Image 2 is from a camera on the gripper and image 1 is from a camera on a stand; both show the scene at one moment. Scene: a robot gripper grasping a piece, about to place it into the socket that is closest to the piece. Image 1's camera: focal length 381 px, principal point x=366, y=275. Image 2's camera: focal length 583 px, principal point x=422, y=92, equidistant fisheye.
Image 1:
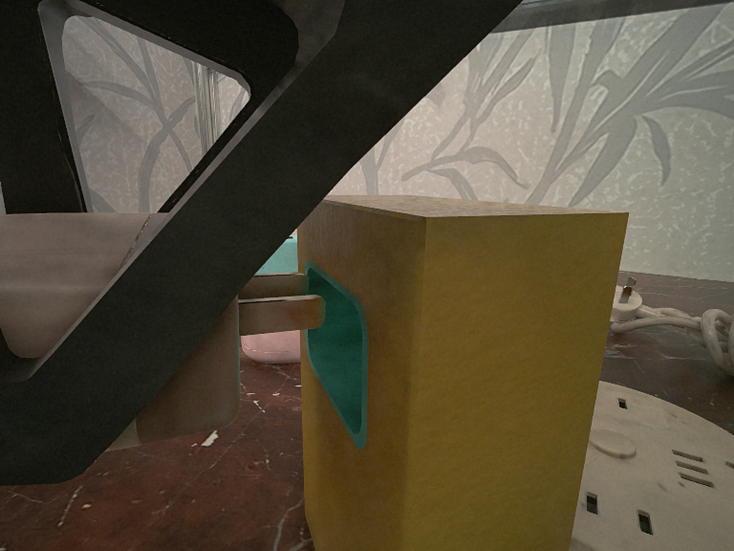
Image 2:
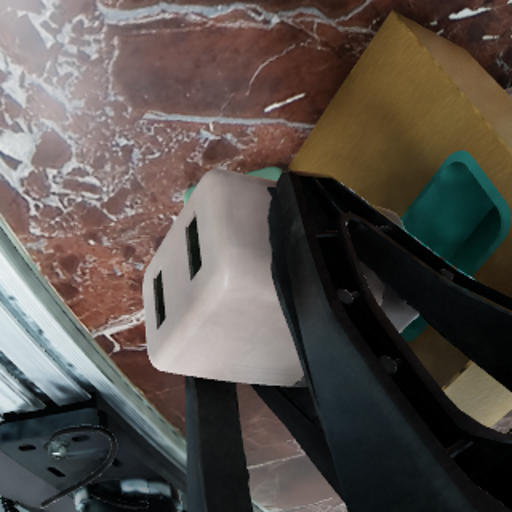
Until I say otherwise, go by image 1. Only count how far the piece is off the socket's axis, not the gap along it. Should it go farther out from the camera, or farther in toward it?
Farther out from the camera, 14 mm.

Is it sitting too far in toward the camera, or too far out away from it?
Too far in toward the camera

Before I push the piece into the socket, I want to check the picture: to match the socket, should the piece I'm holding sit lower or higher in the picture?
lower

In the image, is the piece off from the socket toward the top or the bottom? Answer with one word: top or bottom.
top

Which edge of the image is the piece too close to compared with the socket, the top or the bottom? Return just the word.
top

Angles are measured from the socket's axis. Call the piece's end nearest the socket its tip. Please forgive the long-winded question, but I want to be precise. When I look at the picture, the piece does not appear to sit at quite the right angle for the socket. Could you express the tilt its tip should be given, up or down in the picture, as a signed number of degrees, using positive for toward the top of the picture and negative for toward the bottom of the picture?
+1.6°
